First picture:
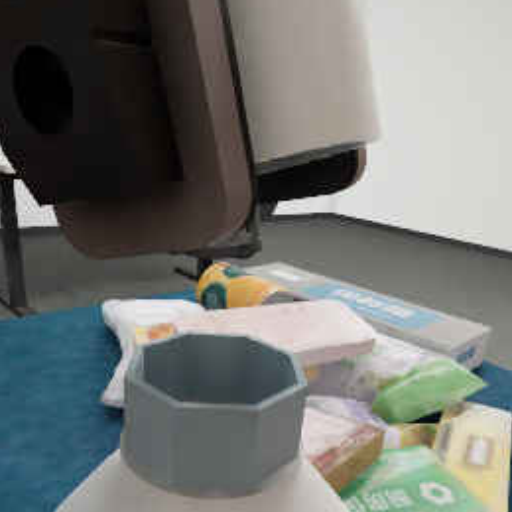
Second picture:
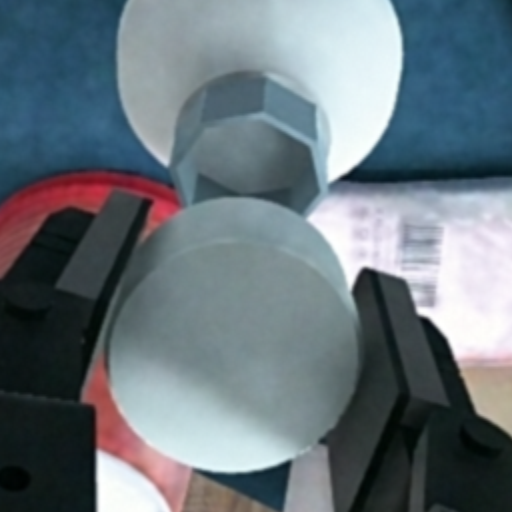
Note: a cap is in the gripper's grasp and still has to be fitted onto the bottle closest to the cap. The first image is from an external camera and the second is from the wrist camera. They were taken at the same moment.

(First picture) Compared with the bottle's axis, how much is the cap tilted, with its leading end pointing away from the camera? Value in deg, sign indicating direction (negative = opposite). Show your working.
If it were straight, the cap would be seen about 86° from end-on
It's seen about 93° from end-on
Its tail end leans 93 - 86 = 7° away from the camera, so its leading end points towards the camera
=> -7
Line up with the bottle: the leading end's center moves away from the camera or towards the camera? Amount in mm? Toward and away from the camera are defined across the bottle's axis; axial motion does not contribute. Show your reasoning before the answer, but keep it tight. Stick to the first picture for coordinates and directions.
The first picture: leading end at (249, 171), bottle at (218, 364)
The second picture: leading end at (235, 306), bottle at (249, 180)
Let g be the gap along the axis, d the offset away from the first picture's camera, and s the offset to the right in the first picture
s ≈ 2.7 mm
In the first picture it looks 26.8 mm out along the axis: 0.9 g + 0.43 d - 0.01 s = 26.8
In the second picture it looks -0.3 mm across the axis (right is positive): 0.97 d + 0.25 s = -0.3
Solving: g = 30.3 mm, d = -1.0 mm
=> away, 1.0 mm
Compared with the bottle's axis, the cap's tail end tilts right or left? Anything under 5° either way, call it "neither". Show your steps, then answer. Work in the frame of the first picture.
Leading end at (249, 171)
10 mm back along its center line: (232, 92)
If it were straight, that would be at (256, 90)
The difference has a component of 23.8 px left
At about 7.68 px/mm, that's 23.8 / 7.68 = 3.1 mm
Its tail end leans asin(3.1 / 10) = 18° that way, so its leading end points right
=> left
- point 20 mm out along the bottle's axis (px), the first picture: (225, 242)
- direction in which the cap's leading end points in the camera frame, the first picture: [0.22, 0.93, 0.30]
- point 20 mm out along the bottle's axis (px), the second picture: (242, 250)
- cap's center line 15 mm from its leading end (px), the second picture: (234, 352)
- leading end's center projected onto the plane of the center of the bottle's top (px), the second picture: (246, 192)
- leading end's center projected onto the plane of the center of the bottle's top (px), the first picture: (234, 368)
